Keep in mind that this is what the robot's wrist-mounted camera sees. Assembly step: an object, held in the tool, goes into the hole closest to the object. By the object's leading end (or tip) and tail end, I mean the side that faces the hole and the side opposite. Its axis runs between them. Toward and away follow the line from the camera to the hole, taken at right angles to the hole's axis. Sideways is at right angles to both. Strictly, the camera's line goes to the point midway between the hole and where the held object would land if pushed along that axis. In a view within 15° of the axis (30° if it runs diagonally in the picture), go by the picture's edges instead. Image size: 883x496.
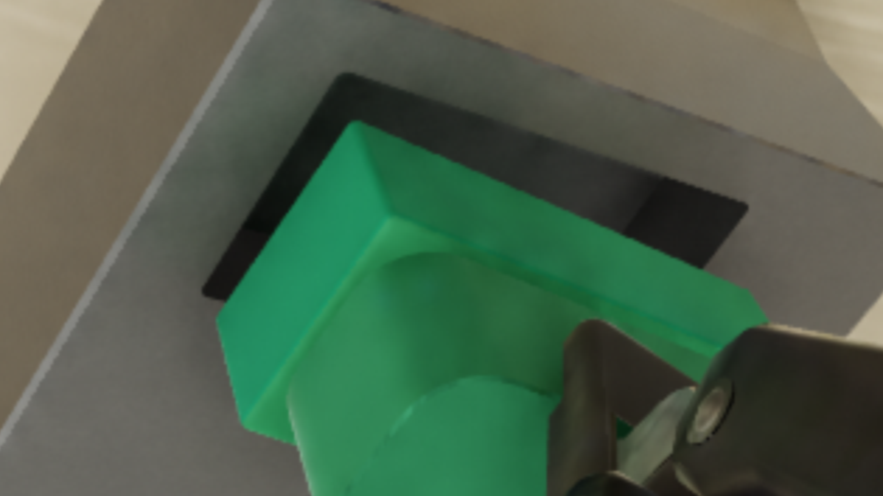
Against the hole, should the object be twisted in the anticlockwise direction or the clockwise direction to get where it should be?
anticlockwise
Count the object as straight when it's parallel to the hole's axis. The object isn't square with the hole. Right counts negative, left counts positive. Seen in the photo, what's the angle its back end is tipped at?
2°
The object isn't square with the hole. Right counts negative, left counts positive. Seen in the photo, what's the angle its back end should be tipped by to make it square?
-2°
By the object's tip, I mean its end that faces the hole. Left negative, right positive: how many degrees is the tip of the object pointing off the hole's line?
2°
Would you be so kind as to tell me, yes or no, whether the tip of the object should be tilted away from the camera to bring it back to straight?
No
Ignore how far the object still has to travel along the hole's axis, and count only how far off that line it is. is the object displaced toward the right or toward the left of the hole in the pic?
toward the left
